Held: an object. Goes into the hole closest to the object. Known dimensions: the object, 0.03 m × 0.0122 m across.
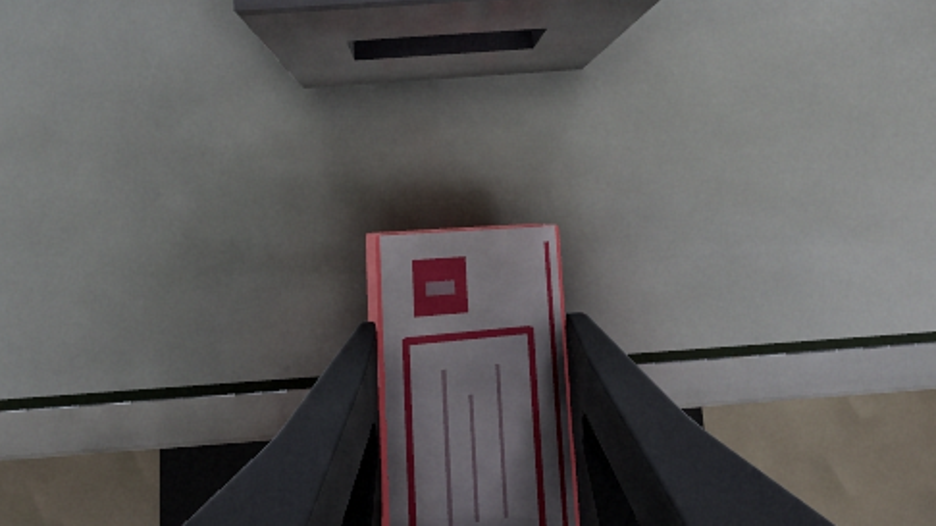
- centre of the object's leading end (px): [460, 229]
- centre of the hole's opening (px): [445, 45]
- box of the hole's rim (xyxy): [346, 27, 547, 60]
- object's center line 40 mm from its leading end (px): [473, 486]
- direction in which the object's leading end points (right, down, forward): [-0.05, -0.99, 0.14]
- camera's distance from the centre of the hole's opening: 11.1 cm
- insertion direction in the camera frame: [-0.08, -0.99, 0.15]
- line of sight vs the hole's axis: 75.8°
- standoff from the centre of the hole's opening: 29.8 mm
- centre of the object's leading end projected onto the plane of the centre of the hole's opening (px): [446, 54]
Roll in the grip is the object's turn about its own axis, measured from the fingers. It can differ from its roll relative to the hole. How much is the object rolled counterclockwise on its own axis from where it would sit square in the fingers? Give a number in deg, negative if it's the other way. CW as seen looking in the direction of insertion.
-14.6
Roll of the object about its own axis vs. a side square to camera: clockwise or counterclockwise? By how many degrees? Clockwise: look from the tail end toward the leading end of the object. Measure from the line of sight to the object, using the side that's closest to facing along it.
clockwise, 14.9°
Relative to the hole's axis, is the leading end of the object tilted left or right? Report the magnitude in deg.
right, 1.7°
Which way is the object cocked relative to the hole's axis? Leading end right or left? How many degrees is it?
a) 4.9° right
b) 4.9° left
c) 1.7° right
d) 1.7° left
c
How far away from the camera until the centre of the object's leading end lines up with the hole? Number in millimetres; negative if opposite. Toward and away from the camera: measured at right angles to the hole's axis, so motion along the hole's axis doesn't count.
-6.2
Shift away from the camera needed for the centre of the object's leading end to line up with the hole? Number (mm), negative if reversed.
-6.2
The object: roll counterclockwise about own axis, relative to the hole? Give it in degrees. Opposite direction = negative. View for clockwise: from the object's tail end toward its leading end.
-11.3
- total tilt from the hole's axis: 1.8°
